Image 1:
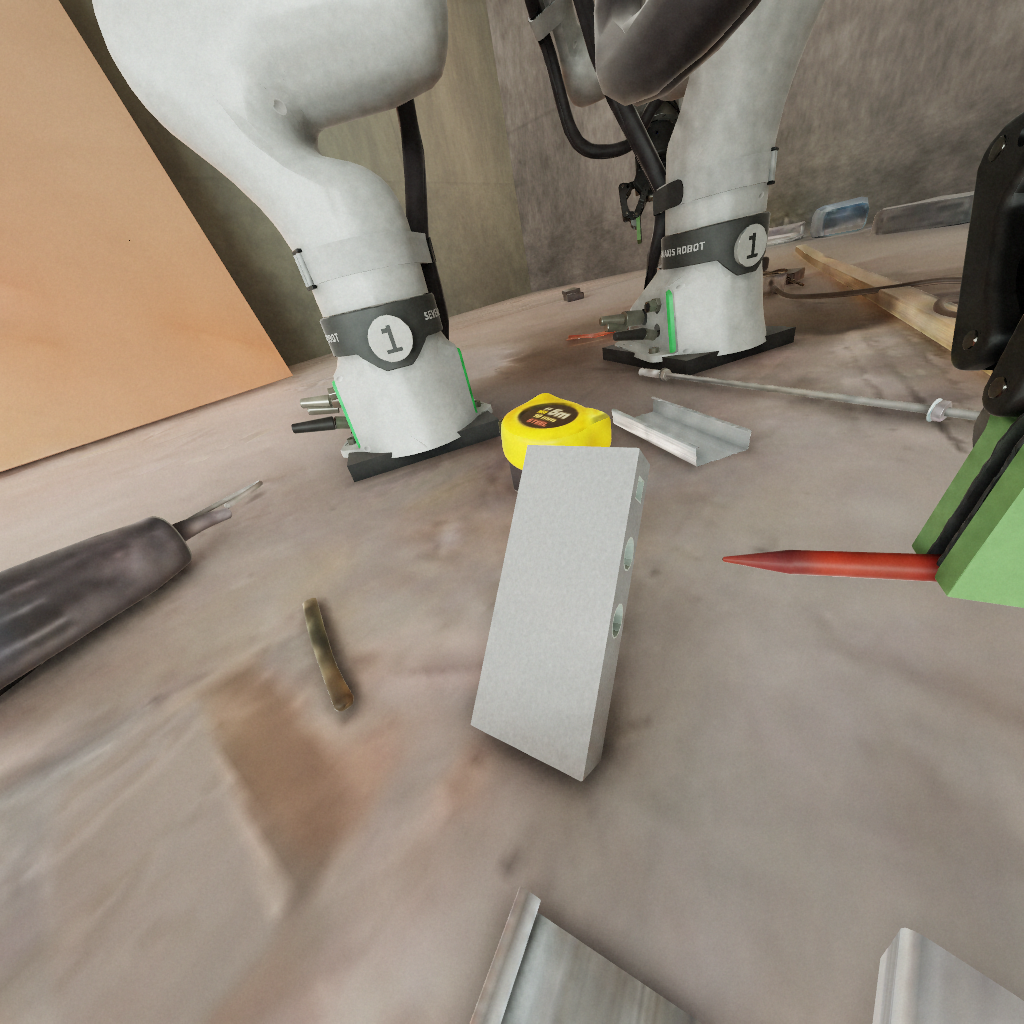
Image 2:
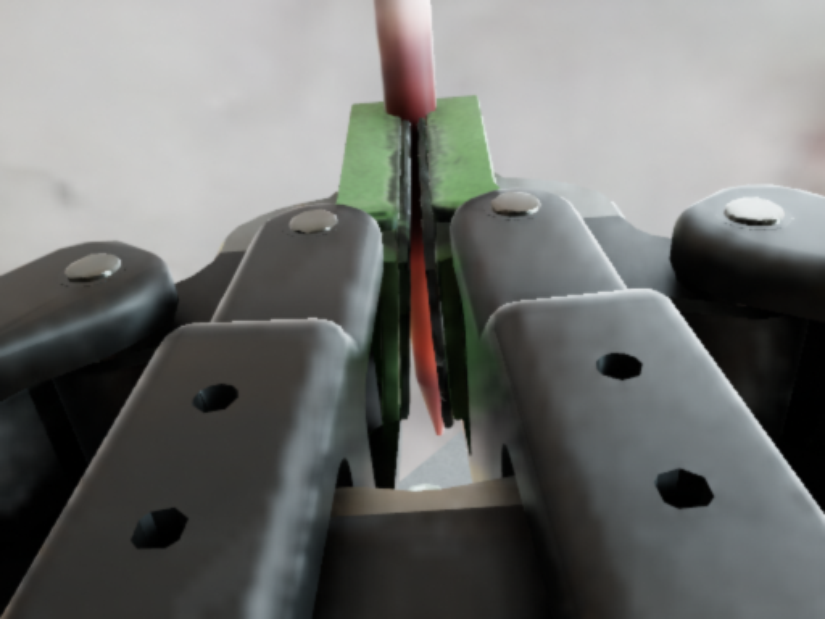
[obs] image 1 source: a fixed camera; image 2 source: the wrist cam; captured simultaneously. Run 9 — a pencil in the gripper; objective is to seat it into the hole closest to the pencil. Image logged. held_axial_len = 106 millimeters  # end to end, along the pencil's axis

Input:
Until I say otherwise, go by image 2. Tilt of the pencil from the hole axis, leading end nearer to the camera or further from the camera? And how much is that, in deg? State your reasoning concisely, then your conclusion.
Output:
If it were straight, the pencil would be seen about 42° from end-on
It's seen about 39° from end-on
Its tail end leans 42 - 39 = 3° nearer to the camera, so its leading end points further from the camera
Answer: Further, 3°

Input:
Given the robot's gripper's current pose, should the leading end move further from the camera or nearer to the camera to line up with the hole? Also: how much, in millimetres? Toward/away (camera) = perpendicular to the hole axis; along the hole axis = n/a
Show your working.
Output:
Image 2: leading end at [439, 434], hole at [427, 505]
Image 1: leading end at [721, 559], hole at [628, 554]
Let g be the gap along the axis, d the offset away from image 2's camera, and s the offset to the right in image 2
s ≈ 0.7 mm
In image 2 it looks 14.0 mm out along the axis: 0.6 g + 0.8 d = 14.0
In image 1 it looks 27.5 mm out along the axis: 0.97 g + 0.13 d - 0.21 s = 27.5
Solving: g = 29.1 mm, d = -4.3 mm
Answer: Further, 4.3 mm

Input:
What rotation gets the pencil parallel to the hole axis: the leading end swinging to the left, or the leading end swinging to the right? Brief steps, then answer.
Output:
Leading end at [439, 434]
50 mm back along its center line: [421, 229]
If it were straight, that would be at [468, 220]
The difference has a component of 45.2 px to the left
At about 6.39 px/mm, that's 45.2 / 6.39 = 7.1 mm
Its tail end leans asin(7.1 / 50) = 8° that way, so its leading end points to the right
Answer: Left
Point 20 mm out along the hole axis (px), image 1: [689, 564]
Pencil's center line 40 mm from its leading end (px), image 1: [892, 566]
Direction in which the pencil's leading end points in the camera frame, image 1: [-0.90, 0.01, 0.44]
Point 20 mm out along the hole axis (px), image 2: [434, 447]
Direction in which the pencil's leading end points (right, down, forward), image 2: [0.08, 0.75, 0.66]
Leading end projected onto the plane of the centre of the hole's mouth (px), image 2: [427, 521]
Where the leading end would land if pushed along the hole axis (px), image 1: [628, 544]

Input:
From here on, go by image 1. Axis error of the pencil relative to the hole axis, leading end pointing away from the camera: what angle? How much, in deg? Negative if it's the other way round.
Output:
-5

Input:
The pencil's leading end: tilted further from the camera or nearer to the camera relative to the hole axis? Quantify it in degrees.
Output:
Nearer, 5°
